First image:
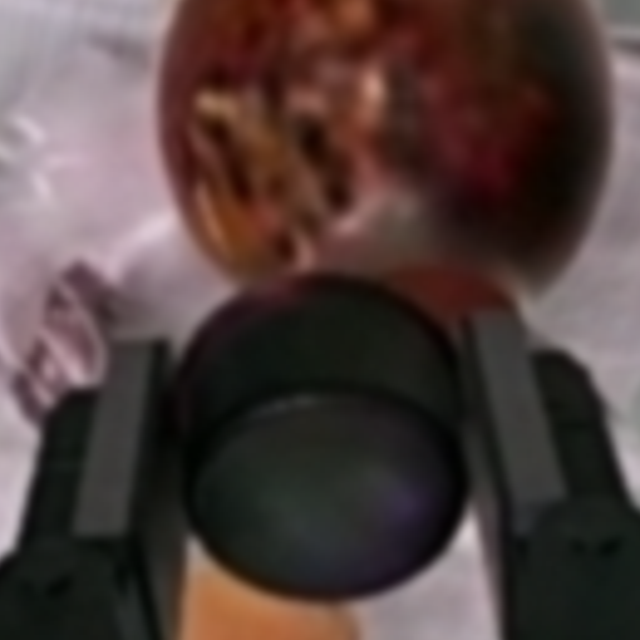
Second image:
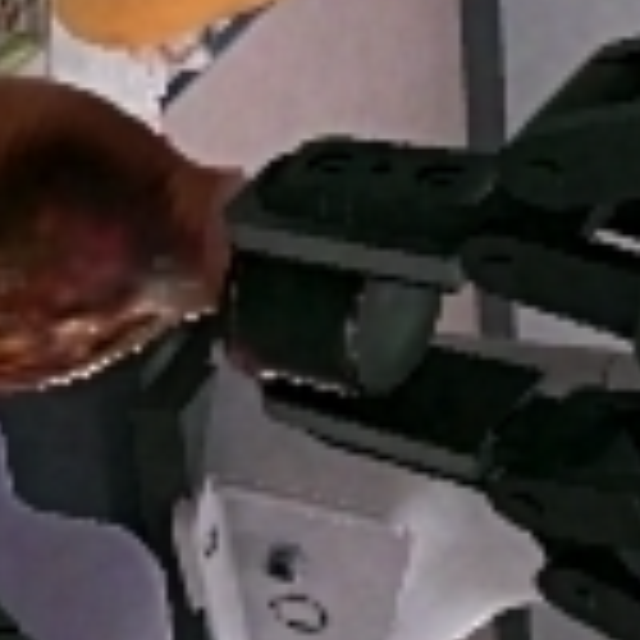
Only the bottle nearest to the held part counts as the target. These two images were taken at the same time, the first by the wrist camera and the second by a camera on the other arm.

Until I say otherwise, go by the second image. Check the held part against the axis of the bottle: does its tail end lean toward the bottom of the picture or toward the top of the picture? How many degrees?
Down, 7.8°
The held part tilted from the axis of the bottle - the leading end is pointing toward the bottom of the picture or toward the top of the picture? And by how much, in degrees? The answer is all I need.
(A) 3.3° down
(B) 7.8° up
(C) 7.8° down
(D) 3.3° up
B
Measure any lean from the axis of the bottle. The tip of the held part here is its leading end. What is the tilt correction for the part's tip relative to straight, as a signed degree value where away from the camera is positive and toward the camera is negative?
-11.2°
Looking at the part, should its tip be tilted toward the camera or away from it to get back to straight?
toward
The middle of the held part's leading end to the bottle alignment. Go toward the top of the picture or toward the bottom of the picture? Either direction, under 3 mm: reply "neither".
Up
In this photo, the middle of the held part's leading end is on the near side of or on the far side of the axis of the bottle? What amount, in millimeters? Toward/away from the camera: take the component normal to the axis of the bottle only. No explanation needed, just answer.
Far side, 8.5 mm
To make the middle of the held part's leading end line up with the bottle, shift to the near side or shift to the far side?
Near side
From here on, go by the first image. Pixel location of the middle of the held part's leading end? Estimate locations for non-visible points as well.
(319,393)
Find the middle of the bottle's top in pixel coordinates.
(414,346)
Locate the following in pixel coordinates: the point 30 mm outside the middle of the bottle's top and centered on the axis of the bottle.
(441,554)
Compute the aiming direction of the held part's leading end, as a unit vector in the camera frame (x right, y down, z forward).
[-0.12, -0.33, 0.93]
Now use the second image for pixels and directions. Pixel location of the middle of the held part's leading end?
(273,288)
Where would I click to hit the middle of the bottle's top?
(231,241)
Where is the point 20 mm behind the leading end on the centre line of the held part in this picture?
(393,311)
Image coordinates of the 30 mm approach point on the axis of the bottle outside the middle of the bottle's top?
(433,248)
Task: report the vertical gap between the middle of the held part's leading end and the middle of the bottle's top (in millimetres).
4.7 mm
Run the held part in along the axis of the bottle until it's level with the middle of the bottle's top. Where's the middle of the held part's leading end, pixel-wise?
(245,286)
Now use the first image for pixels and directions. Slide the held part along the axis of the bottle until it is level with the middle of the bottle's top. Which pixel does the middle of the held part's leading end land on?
(317,363)
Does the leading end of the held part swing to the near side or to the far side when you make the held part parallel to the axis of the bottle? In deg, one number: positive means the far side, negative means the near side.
-13.6
